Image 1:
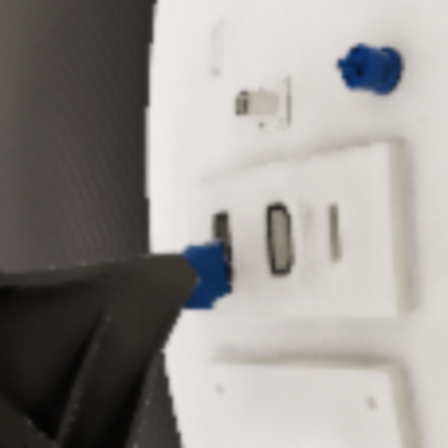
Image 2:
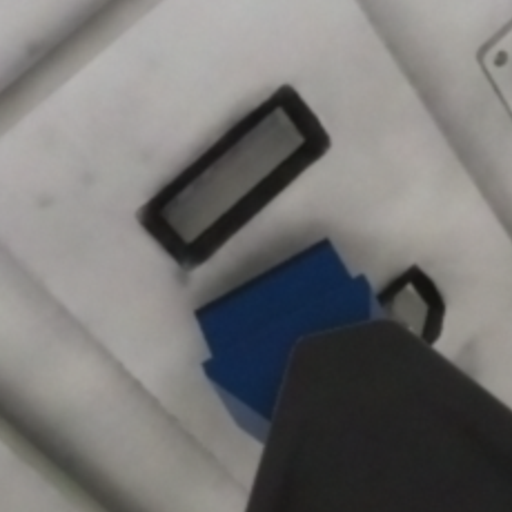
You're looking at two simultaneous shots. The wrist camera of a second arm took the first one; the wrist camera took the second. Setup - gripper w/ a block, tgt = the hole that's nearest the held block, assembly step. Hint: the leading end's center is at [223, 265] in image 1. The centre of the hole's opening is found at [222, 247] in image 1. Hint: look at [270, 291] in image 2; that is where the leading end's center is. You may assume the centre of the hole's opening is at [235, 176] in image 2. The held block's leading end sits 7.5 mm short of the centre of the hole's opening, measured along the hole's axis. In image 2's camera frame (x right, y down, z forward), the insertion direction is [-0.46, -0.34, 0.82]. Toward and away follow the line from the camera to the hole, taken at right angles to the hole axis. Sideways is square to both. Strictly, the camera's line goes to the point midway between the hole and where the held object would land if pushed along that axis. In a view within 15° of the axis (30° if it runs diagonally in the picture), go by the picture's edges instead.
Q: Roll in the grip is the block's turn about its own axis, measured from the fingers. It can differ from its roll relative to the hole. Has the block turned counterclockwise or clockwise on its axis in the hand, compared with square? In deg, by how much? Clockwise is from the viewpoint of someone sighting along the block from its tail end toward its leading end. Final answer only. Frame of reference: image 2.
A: Clockwise, 8°
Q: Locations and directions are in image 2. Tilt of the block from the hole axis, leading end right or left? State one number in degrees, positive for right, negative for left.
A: 10
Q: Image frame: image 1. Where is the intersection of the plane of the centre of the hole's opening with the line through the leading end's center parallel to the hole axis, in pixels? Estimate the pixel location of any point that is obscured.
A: [239, 262]
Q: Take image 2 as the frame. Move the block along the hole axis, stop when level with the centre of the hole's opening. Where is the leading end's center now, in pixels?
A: [243, 262]
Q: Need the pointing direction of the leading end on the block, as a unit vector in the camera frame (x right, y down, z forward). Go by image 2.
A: [-0.31, -0.44, 0.84]
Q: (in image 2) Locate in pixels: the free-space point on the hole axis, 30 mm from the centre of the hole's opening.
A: [360, 298]
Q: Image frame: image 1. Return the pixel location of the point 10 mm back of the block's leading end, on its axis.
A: [202, 275]
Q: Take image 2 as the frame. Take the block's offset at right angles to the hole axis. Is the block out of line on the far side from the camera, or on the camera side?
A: On the far side from the camera, 10.3 mm.
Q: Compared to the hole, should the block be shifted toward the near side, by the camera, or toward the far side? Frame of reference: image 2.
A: Toward the near side, 10.3 mm.
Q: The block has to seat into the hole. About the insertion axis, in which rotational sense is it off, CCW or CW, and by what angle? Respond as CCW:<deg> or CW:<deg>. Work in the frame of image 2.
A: CW:8
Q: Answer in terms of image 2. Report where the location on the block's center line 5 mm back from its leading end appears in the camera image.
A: [283, 317]
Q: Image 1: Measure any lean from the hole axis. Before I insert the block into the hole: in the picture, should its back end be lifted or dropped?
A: Lifted
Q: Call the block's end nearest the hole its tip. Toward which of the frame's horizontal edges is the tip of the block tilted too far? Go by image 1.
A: Toward the top edge
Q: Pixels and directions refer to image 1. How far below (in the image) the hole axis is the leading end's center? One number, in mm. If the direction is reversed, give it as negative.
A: 6.2
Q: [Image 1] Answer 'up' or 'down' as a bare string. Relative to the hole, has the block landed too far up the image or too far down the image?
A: down
